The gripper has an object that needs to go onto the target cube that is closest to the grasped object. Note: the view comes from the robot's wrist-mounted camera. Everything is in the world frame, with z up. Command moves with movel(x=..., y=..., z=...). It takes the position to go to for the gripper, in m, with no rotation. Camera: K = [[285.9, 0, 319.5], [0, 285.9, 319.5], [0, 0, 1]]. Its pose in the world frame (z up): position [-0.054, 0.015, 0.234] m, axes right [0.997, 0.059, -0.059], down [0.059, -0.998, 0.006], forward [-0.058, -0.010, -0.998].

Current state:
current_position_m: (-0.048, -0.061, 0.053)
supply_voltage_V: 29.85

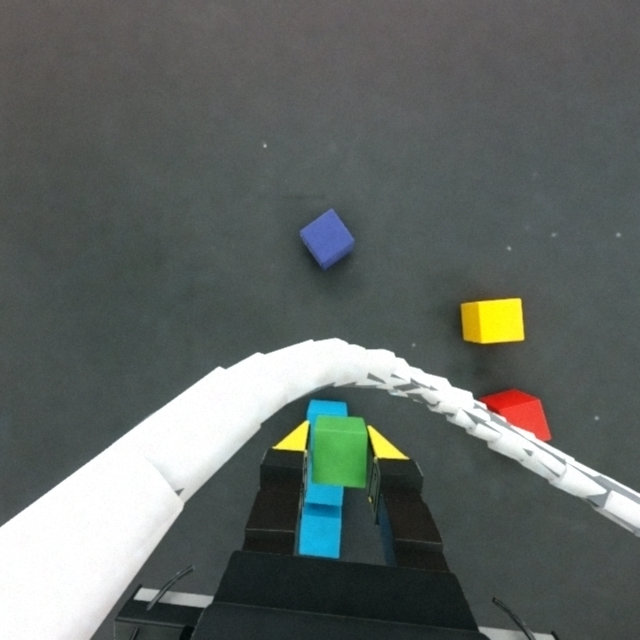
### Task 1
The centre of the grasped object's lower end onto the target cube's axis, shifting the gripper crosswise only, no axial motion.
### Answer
movel(x=-0.057, y=-0.068, z=0.053)

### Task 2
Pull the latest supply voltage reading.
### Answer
29.85 V
